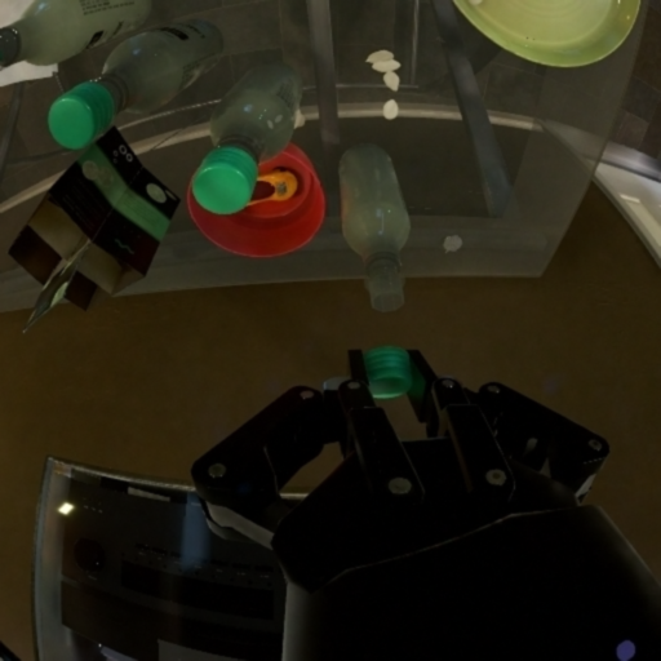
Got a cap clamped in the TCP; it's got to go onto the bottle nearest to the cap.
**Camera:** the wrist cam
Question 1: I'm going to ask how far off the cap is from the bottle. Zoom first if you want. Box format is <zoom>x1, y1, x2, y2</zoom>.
<zoom>290, 250, 470, 430</zoom>
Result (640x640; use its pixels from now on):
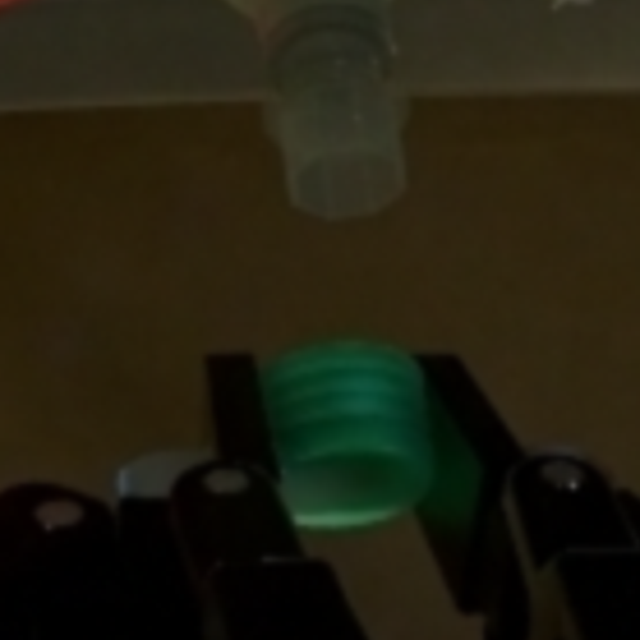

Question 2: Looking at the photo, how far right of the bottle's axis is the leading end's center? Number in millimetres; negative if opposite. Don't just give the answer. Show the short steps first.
Leading end at [334, 386], bottle at [347, 182]
Gap along the axis ≈ 37.8 mm
Pushed straight on, it lands at [312, 177]
Its miss has a component of 33.9 px left
Scale that way ≈ 6.18 px/mm
Offset = 33.9 / 6.18 = 5.5 mm
=> -5.5

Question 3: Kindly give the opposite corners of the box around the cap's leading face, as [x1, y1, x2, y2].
[244, 338, 424, 428]

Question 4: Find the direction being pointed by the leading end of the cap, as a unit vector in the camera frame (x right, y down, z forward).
[-0.01, -0.82, 0.57]

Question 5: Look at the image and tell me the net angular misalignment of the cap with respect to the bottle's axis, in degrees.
2 degrees
